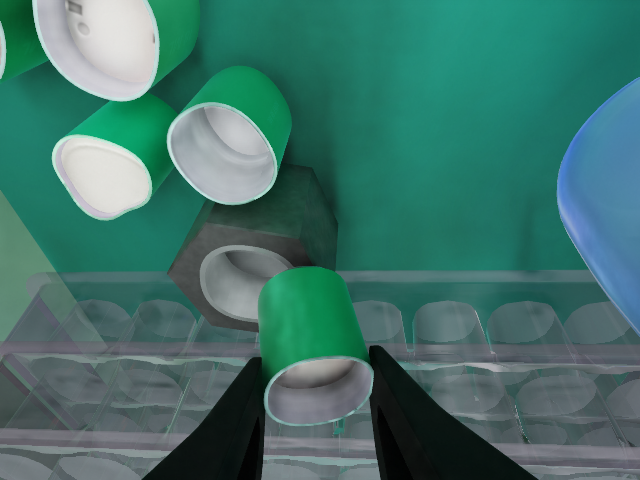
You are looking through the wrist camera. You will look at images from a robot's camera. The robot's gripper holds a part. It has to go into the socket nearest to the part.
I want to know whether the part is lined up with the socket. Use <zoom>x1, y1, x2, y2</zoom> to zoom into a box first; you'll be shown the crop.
<zoom>120, 120, 480, 480</zoom>
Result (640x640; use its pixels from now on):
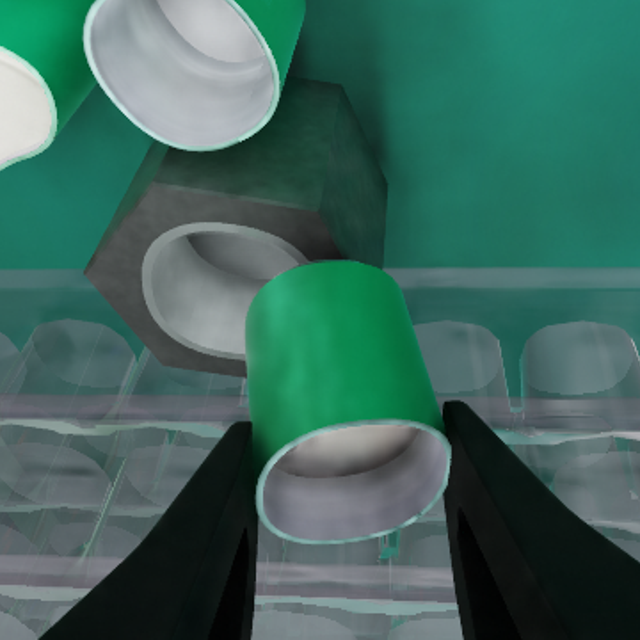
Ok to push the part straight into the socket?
Not yet. Tilt the part's back end 13° left and 4° away from the camera, pivoting on its leading end. Move the part 16.6 mm left and 4.9 mm away from the camera. Then push it straight in.
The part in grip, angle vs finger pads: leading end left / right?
left
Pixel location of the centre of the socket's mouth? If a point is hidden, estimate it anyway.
[231, 297]
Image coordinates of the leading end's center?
[322, 309]
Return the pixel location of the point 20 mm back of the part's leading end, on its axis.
[339, 399]
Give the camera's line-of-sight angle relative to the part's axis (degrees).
46
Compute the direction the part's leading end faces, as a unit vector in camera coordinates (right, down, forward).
[-0.17, -0.61, 0.77]
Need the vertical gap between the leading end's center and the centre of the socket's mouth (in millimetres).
2.9
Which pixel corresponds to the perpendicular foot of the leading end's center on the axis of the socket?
[228, 308]
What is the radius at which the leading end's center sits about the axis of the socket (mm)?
17.3
